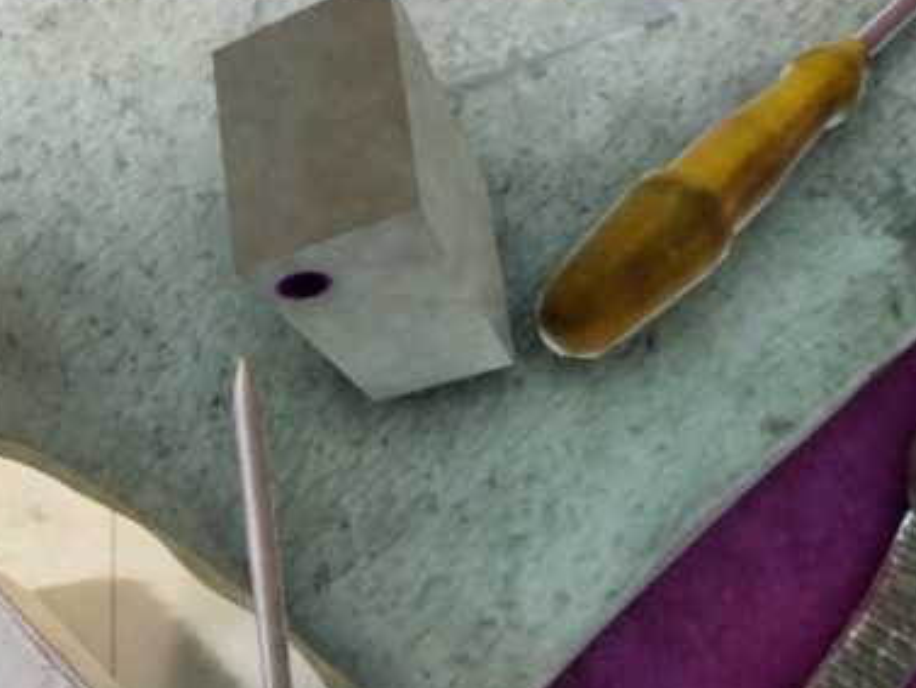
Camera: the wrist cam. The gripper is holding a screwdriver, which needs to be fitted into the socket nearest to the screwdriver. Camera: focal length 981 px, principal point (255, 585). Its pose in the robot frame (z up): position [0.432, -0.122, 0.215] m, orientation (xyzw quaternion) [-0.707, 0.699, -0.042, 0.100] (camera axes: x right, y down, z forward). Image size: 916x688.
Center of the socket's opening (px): (303, 285)
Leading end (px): (242, 357)
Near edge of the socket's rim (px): (303, 273)
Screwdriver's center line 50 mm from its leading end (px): (272, 638)
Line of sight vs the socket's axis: 61°
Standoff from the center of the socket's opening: 13.1 mm
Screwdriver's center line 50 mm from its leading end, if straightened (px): (271, 635)
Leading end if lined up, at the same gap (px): (311, 352)
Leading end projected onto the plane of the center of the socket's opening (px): (235, 290)

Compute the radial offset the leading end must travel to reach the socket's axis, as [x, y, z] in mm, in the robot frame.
[1.4, -12.1, -1.5]

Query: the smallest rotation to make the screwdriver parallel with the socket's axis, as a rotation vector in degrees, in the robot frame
[-1, 7, 0]

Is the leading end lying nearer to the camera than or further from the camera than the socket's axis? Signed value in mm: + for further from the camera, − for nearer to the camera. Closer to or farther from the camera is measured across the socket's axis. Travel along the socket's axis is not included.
-1.4

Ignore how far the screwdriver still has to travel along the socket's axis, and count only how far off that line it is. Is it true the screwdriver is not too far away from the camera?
Yes

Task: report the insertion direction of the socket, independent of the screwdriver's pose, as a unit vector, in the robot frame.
[0.99, 0.12, 0.00]

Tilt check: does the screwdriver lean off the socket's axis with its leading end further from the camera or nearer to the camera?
Nearer

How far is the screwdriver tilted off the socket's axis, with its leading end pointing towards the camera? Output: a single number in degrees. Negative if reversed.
7

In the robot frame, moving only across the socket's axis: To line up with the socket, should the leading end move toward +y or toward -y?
-y

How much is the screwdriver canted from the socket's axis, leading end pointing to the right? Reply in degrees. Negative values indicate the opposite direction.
0

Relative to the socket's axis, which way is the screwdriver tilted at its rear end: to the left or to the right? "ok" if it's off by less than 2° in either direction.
ok
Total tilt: 7°
